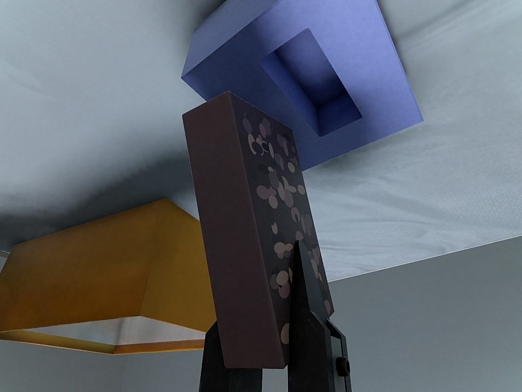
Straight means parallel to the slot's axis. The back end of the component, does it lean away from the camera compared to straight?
Yes

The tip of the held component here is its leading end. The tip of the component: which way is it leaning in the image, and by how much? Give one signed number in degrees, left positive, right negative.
11°

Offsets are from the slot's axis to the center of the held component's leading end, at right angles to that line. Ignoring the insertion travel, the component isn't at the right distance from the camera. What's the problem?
It's too close to the camera.

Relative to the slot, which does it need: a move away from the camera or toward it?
away

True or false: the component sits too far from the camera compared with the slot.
False

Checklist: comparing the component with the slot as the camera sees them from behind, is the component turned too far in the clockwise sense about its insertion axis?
Yes

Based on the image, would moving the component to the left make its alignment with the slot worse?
Yes

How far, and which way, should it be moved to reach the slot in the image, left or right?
33 mm right

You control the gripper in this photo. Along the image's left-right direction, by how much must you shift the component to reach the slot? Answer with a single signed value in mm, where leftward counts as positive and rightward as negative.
-33 mm
